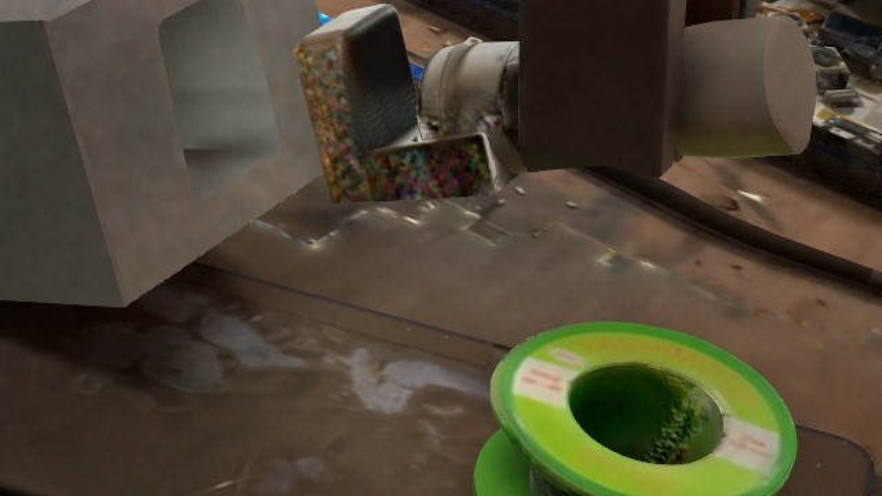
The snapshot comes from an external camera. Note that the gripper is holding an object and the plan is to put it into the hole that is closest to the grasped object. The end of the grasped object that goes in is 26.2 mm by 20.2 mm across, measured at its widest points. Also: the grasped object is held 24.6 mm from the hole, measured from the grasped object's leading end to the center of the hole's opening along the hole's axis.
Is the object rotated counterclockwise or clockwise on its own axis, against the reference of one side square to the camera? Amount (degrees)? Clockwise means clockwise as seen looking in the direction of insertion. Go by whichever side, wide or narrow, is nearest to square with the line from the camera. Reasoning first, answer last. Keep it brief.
Across its leading end, its midline runs from (313, 26) to (354, 183)
Square to the camera, that would run from (325, 23) to (342, 188)
So it's rolled about 16° counterclockwise
=> 16 degrees counterclockwise
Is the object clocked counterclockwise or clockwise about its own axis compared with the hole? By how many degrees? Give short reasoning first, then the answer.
Across its leading end, its midline runs from (313, 26) to (354, 183)
Matched to the hole, that would run from (311, 27) to (355, 182)
So it's rolled about 2° clockwise
=> 2 degrees clockwise
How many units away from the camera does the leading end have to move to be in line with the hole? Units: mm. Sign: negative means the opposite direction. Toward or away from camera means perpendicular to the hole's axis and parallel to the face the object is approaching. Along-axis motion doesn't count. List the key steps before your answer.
Leading end at (333, 105), hole at (219, 89)
Gap along the axis ≈ 24.6 mm
Pushed straight in, it lands at (211, 106)
Its miss has a component of 8.2 px towards the camera
Scale that way ≈ 4.07 px/mm
Offset = 8.2 / 4.07 = 2.0 mm
=> +2.0
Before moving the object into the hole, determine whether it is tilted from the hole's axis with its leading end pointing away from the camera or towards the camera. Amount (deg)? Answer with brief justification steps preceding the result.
If it were straight, the object would be seen about 52° from end-on
It's seen about 56° from end-on
Its rear end leans 56 - 52 = 4° away from the camera, so its leading end points towards the camera
=> 4 degrees towards
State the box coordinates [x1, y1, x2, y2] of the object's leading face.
[282, 9, 382, 203]
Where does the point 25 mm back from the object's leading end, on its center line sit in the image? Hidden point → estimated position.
(473, 92)
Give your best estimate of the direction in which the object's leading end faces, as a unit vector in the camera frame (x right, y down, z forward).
[-0.85, 0.05, 0.52]
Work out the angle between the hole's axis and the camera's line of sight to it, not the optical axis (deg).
50
